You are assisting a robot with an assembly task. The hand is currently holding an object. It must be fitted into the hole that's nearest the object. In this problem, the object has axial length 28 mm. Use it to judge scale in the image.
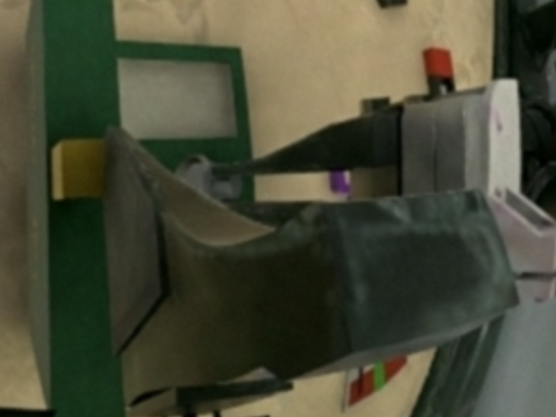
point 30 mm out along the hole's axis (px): (224, 175)
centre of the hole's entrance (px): (197, 179)
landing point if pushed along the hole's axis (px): (185, 186)
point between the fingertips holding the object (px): (213, 187)
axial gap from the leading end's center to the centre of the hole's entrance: 12 mm
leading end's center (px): (195, 185)
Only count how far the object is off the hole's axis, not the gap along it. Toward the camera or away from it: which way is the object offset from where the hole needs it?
Toward
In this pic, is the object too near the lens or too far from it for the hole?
Too near
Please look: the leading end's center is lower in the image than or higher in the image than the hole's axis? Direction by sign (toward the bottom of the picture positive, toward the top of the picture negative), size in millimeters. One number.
4
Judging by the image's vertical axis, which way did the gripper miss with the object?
Down
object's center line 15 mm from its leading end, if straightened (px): (209, 184)
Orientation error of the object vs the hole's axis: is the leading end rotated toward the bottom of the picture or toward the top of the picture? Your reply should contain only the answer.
up
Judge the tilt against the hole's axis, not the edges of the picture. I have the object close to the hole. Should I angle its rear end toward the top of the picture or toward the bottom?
Top
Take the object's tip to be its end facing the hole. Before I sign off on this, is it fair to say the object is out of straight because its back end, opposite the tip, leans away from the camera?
Yes
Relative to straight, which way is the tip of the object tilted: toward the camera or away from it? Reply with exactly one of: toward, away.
toward
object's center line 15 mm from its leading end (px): (217, 185)
